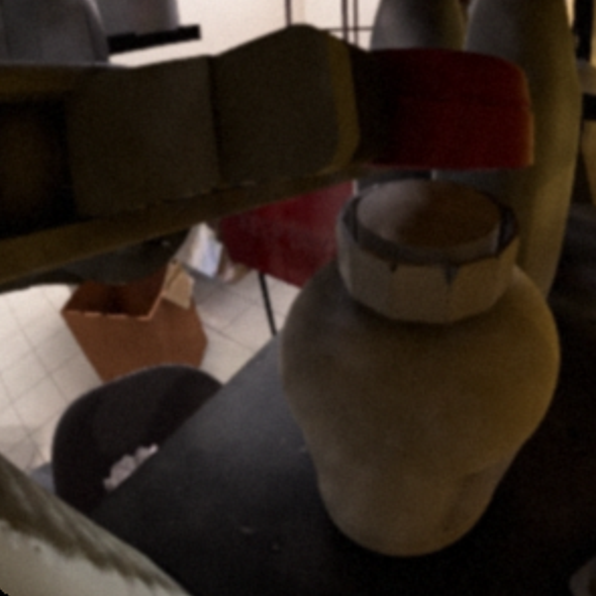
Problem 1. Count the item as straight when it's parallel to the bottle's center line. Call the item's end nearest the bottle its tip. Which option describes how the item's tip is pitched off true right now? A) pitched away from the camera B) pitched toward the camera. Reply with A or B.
B
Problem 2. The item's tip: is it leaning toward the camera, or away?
toward
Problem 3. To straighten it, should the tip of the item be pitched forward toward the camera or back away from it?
The tip should be pitched back away from the camera.
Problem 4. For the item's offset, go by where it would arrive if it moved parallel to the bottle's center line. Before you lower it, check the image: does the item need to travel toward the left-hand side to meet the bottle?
No
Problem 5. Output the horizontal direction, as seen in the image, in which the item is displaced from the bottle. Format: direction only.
left
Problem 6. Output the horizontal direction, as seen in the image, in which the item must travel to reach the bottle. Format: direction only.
right
